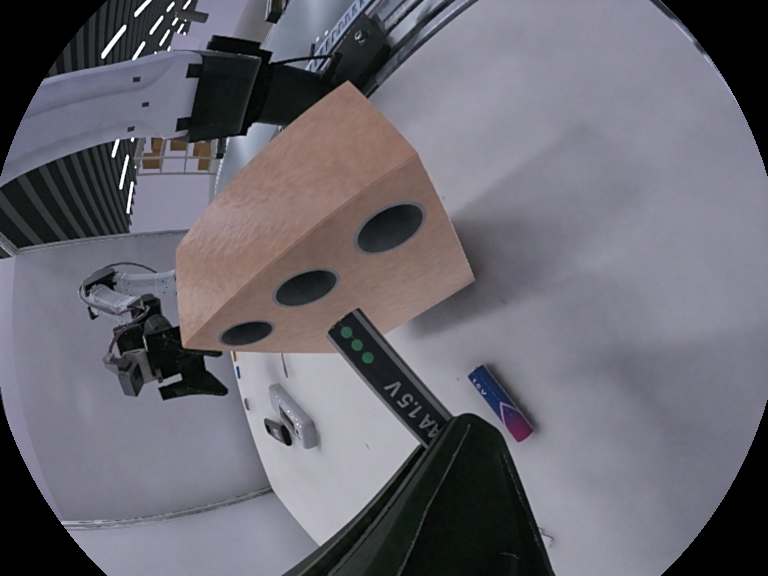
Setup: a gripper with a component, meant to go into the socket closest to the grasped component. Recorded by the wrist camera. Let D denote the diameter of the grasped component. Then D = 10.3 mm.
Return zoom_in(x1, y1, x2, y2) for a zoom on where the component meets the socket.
zoom_in(200, 190, 490, 480)
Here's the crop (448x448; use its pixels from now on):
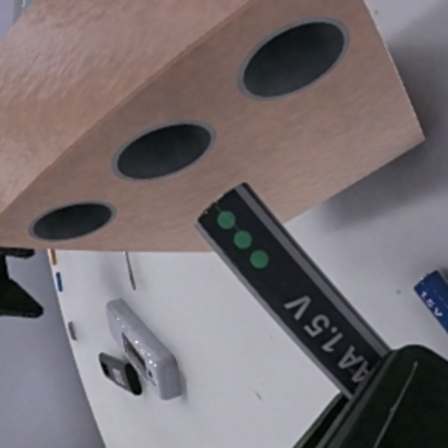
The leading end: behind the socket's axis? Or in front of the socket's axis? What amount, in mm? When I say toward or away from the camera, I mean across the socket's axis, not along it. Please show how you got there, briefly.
Leading end at (218, 201), socket at (164, 153)
Gap along the axis ≈ 11.5 mm
Pushed straight in, it lands at (193, 138)
Its miss has a component of 3.9 px toward the viewer
Scale that way ≈ 2.91 px/mm
Offset = 3.9 / 2.91 = 1.3 mm
So: In front, 1.3 mm
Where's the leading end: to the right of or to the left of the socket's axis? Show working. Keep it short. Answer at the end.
Leading end at (218, 201), socket at (164, 153)
Gap along the axis ≈ 11.5 mm
Pushed straight in, it lands at (193, 138)
Its miss has a component of 31.7 px to the right
Scale that way ≈ 6.16 px/mm
Offset = 31.7 / 6.16 = 5.1 mm
So: Right
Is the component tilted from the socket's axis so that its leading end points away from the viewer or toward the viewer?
Toward
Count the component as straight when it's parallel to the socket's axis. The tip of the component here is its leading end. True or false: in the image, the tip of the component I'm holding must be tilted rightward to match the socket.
True
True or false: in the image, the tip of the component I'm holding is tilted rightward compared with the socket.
False
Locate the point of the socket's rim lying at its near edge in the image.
(154, 129)
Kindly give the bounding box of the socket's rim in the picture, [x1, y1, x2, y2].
[117, 123, 210, 179]
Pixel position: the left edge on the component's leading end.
(191, 223)
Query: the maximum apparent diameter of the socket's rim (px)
99 px
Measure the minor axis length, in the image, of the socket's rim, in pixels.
46 px
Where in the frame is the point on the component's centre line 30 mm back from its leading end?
(347, 350)
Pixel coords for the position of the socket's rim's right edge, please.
(210, 136)
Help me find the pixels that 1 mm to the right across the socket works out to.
6.1
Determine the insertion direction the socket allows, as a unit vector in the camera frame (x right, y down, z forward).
[-0.41, -0.83, 0.37]
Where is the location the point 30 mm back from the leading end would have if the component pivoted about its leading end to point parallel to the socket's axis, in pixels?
(303, 389)
